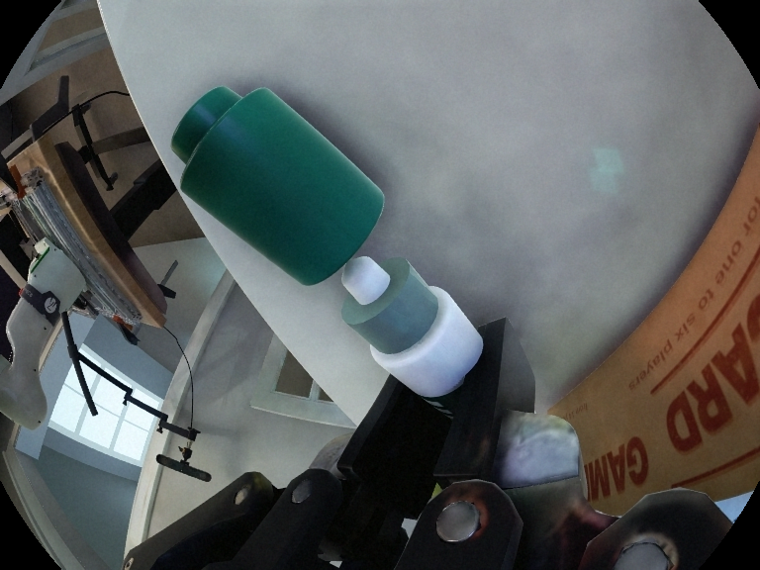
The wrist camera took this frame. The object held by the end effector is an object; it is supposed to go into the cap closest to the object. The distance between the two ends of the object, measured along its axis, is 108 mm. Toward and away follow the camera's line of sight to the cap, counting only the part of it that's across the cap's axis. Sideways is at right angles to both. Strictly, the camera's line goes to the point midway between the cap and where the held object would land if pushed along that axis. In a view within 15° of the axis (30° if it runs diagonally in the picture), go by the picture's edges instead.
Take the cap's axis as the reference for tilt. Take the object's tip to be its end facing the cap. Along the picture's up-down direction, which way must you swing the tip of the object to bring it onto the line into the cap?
Downward
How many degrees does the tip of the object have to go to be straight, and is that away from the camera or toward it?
4.1°, toward the camera
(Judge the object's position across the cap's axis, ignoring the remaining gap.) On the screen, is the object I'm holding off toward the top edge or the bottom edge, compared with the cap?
bottom
